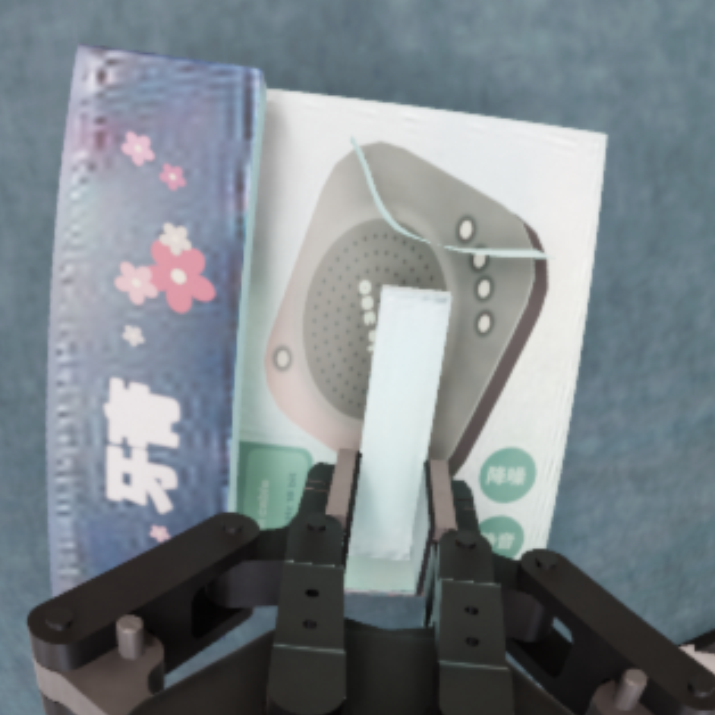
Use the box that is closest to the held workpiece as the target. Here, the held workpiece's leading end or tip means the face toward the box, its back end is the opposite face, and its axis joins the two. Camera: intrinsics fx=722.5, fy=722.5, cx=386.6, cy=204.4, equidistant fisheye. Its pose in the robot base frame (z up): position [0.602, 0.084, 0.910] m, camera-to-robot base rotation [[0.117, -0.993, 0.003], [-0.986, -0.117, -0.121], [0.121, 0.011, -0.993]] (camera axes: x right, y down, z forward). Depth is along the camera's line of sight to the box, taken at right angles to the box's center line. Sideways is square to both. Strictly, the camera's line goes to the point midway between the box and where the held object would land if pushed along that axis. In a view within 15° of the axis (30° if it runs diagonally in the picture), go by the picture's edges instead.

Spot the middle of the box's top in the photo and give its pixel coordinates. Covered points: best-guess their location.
(412, 370)
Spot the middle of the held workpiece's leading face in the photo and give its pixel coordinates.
(396, 425)
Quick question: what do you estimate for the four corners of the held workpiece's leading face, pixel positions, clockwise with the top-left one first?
(382, 283), (449, 291), (409, 550), (347, 543)
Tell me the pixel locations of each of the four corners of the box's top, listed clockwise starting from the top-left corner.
(263, 84), (609, 133), (537, 597), (217, 584)
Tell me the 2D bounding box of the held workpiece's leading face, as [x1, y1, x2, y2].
[347, 283, 449, 550]
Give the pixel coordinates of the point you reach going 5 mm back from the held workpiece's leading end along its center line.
(397, 431)
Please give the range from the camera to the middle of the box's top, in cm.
22.2 cm
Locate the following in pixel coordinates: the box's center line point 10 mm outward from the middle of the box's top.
(417, 378)
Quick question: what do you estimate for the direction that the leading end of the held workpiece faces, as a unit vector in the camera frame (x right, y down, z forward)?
[0.00, -0.02, 1.00]
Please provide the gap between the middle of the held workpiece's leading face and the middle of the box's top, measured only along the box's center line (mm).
18 mm
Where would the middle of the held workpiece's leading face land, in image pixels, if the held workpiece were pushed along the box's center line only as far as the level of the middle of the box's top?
(388, 407)
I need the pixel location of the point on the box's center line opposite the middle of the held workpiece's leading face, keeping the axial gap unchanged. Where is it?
(422, 385)
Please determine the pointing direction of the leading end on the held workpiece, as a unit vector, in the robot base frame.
[0.03, -0.12, -0.99]
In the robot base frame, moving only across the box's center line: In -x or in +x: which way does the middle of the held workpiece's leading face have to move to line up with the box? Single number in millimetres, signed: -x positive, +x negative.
-12
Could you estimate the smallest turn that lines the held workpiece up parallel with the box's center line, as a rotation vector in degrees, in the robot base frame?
[7, 1, 0]
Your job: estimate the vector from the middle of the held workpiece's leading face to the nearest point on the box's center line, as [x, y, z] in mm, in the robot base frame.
[12.3, -5.9, 0.0]
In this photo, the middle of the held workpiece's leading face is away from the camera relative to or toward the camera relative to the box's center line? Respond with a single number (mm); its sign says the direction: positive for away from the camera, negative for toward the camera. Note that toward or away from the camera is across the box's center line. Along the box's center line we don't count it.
7
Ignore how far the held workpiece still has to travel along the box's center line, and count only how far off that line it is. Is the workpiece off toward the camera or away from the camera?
away from the camera
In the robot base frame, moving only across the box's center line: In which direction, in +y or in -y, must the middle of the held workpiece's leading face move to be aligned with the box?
-y
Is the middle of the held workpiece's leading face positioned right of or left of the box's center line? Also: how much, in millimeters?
Left, 12 mm
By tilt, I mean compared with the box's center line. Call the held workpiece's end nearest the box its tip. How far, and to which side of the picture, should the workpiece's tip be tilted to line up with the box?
6° to the left
